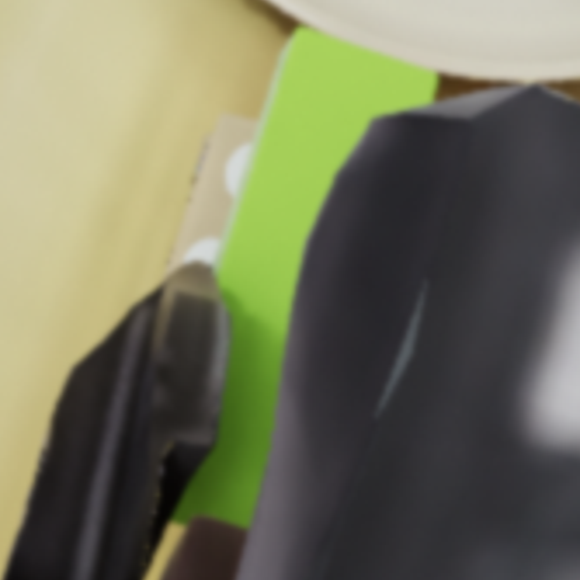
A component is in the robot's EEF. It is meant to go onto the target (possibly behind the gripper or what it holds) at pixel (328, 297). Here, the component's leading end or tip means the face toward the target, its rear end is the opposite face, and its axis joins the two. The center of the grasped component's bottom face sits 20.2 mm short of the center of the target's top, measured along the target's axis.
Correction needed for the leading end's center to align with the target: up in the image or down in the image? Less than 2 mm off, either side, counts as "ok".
ok

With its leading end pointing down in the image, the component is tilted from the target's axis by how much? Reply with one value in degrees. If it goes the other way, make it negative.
4.1

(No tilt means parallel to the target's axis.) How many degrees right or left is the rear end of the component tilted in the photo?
9.2° right.

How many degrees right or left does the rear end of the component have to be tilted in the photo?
9.2° left.
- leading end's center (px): (283, 292)
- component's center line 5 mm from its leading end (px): (290, 290)
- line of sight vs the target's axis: 4.0°
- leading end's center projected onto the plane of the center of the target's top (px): (279, 292)
